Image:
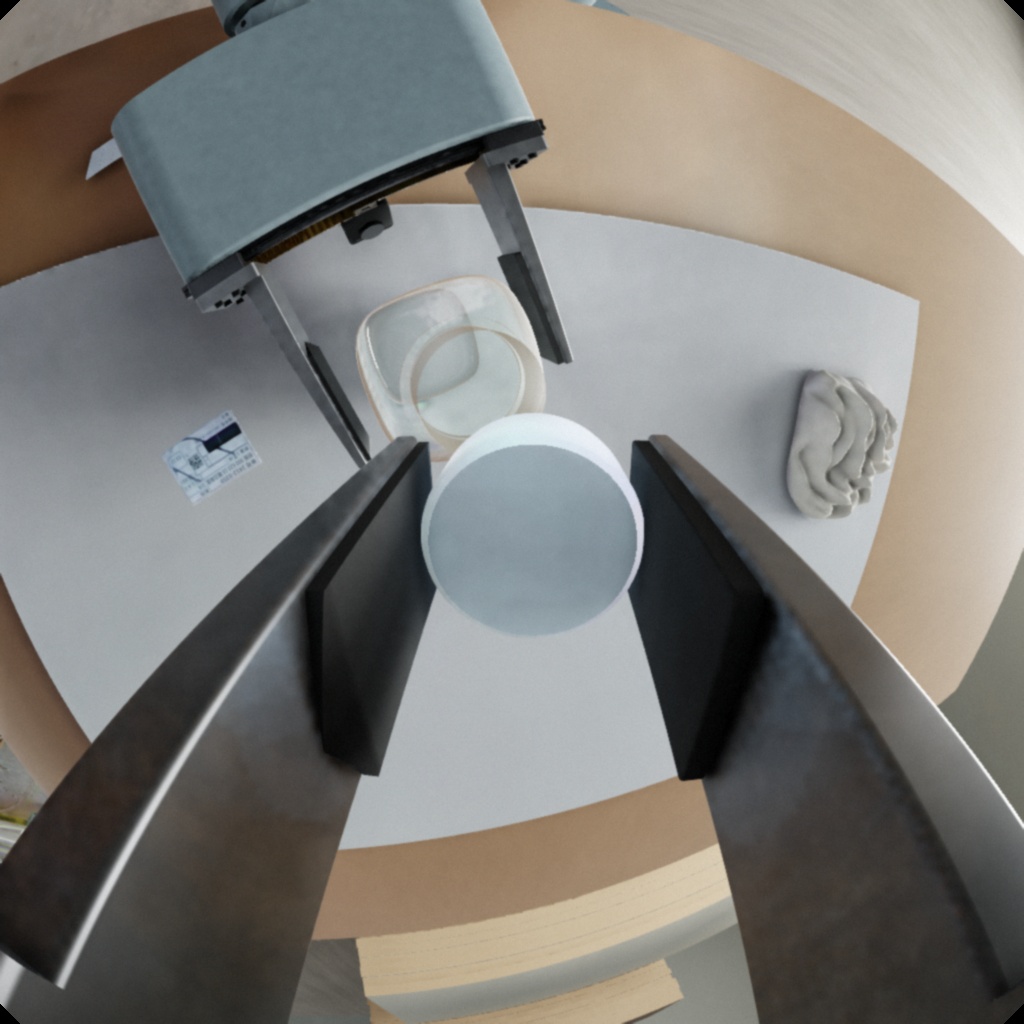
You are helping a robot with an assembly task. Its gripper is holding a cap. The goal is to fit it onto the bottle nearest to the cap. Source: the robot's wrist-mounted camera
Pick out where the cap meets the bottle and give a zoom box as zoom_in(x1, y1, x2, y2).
zoom_in(330, 270, 780, 720)
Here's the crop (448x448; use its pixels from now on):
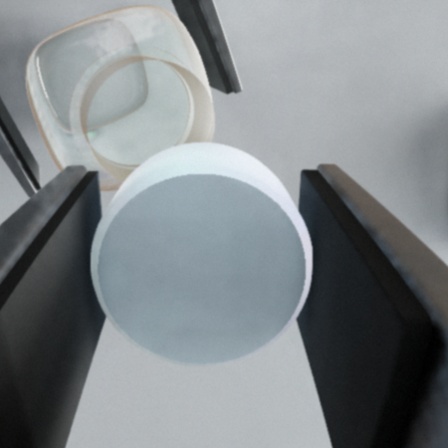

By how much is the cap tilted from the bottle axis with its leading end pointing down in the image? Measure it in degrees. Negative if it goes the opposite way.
+4

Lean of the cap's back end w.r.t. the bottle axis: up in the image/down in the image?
Up

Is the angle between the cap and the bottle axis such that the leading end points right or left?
Right

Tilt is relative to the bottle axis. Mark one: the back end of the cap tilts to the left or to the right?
left

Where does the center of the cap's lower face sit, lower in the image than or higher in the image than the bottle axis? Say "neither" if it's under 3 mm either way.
Lower

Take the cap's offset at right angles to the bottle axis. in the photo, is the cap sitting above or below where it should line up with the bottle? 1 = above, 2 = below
2

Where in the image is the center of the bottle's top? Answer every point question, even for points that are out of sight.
[152, 125]

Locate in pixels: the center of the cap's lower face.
[202, 234]

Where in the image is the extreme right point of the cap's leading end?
[294, 234]

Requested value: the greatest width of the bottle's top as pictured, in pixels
131 px

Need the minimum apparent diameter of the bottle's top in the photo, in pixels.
124 px

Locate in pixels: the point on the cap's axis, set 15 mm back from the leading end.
[201, 263]

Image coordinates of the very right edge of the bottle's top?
[215, 122]

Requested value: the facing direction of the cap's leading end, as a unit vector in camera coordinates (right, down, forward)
[0.05, -0.35, 0.94]

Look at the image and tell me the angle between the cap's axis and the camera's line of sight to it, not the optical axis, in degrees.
20°

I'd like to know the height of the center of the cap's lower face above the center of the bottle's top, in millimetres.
32.1 mm

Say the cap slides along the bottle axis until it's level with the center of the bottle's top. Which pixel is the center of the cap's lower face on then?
[164, 187]

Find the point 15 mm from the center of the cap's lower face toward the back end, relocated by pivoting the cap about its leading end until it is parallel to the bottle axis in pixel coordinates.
[228, 267]

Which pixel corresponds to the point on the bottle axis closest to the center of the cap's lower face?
[189, 154]
